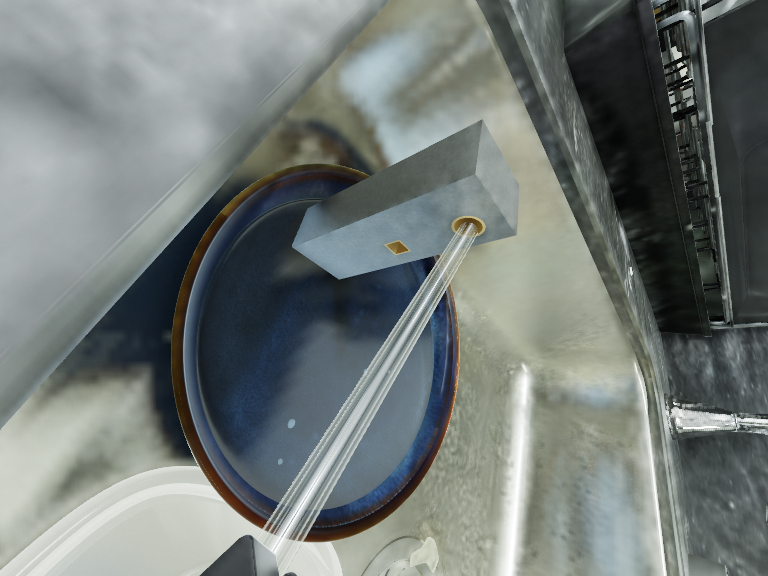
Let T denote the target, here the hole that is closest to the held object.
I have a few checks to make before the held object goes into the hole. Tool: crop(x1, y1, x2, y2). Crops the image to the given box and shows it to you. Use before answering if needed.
crop(410, 190, 510, 290)
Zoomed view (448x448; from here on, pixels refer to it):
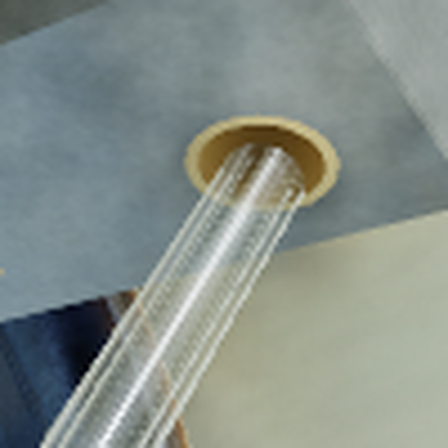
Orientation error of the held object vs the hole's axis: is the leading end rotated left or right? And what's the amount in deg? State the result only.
13° right
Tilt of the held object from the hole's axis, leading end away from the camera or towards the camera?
Away
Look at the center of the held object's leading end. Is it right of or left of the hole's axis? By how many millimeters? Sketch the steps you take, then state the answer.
Leading end at [263, 180], hole at [260, 166]
Gap along the axis ≈ 1.9 mm
Pushed straight in, it lands at [265, 165]
Its miss has a component of 4.1 px right
Scale that way ≈ 10.79 px/mm
Offset = 4.1 / 10.79 = 0.4 mm
Final answer: 0.4 mm right
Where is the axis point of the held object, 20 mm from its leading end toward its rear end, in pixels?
[192, 296]
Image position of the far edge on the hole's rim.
[255, 204]
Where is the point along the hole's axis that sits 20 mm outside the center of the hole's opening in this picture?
[237, 341]
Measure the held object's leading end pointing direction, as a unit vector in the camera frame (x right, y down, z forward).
[0.47, -0.61, 0.64]
